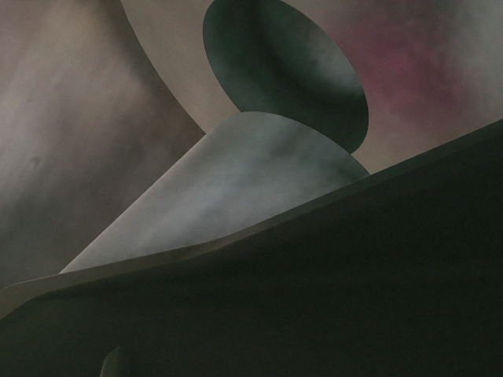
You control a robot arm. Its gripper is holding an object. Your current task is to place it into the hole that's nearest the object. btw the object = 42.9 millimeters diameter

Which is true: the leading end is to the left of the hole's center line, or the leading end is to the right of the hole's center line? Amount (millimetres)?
18.3 mm right
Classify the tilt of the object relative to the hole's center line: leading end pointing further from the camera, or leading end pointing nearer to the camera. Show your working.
Leading end at (296,199)
10 mm back along its center line: (268,235)
If it were straight, that would be at (266,237)
The difference has a component of 2.8 px nearer to the camera
At about 1.64 px/mm, that's 2.8 / 1.64 = 1.7 mm
Its tail end leans asin(1.7 / 10) = 10° that way, so its leading end points further from the camera
Final answer: further
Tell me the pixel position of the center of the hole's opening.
(279,86)
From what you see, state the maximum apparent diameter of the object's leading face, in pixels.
222
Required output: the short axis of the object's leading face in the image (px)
122
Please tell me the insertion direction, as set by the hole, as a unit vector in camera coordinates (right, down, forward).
[0.61, -0.71, 0.35]
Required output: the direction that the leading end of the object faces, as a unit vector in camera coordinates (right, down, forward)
[0.57, -0.65, 0.50]
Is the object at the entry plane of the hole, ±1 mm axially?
no
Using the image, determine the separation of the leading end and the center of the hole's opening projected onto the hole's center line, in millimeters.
18.6
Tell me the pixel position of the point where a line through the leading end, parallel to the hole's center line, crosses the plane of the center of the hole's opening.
(346,137)
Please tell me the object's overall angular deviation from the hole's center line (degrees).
10
